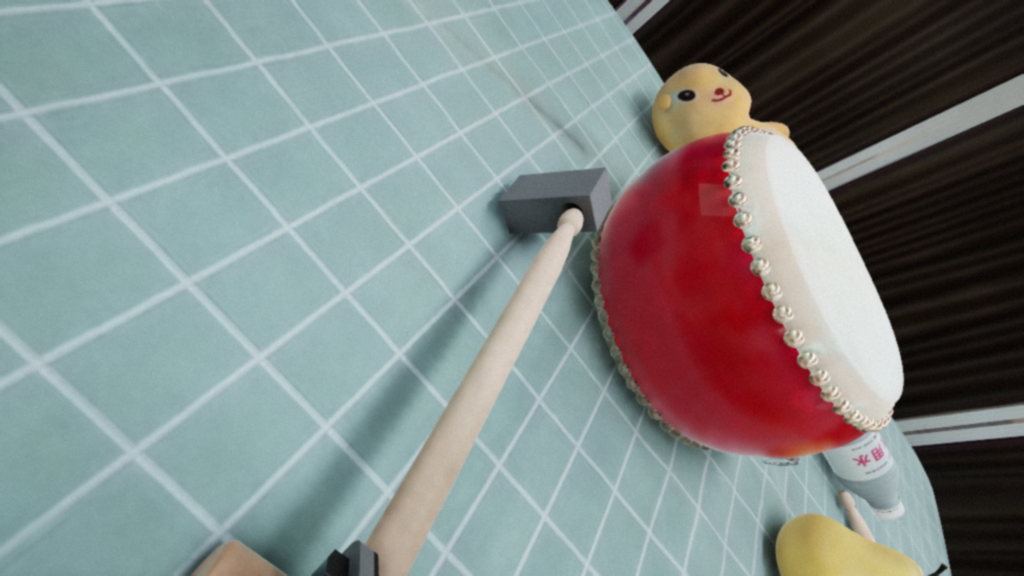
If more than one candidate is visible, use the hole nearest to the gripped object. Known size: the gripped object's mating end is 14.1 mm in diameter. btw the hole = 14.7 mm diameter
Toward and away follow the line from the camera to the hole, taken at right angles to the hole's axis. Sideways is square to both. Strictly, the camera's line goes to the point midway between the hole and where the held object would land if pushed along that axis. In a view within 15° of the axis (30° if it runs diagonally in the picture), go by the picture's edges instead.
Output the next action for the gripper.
Shift the gripped object 2.3 mm left and 2.4 mm away from the camera. Then push it straight in.
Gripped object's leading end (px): (575, 213)
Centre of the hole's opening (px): (571, 213)
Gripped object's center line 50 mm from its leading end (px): (549, 262)
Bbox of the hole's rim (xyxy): [559, 202, 583, 223]
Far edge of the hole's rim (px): (566, 222)
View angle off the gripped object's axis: 35°
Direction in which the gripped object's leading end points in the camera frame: [0.38, -0.63, 0.68]
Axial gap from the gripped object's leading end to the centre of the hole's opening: 0.7 mm
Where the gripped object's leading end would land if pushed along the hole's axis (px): (576, 212)
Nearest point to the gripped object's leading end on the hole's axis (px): (571, 214)
